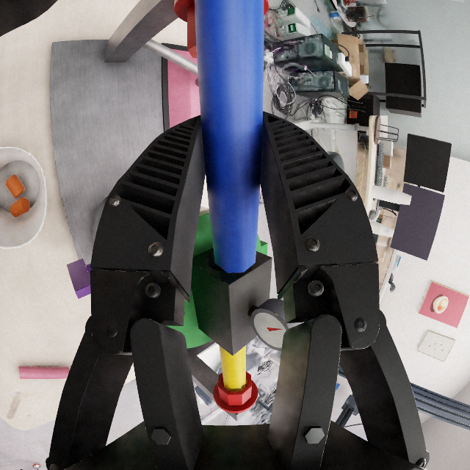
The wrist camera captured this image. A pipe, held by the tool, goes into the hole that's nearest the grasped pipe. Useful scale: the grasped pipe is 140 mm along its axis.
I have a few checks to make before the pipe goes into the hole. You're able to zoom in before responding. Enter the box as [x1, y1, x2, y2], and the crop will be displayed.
[80, 60, 350, 330]
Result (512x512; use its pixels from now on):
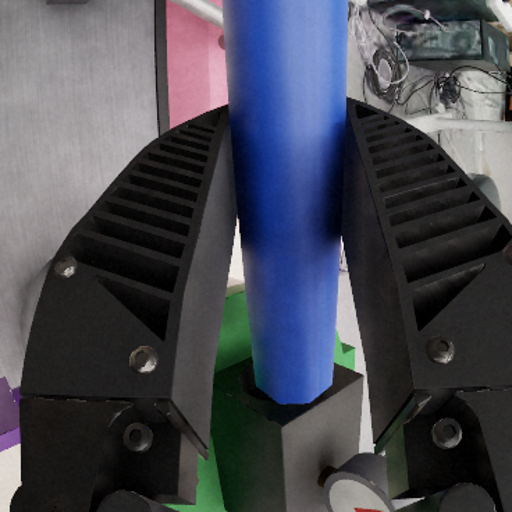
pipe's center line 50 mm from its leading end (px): [290, 224]
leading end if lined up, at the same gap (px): [282, 358]
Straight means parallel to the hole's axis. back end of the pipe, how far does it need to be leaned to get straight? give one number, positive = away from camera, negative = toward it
+16°
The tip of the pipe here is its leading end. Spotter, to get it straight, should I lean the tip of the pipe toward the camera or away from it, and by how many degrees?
Toward the camera, 16°
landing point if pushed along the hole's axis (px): [294, 396]
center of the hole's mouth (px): [283, 377]
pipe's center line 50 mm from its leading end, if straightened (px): [290, 206]
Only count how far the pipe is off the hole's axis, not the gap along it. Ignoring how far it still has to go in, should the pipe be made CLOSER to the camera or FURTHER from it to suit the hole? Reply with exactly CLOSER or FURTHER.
FURTHER
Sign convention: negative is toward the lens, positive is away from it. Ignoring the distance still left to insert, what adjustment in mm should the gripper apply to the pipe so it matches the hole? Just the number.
11.6
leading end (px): [293, 377]
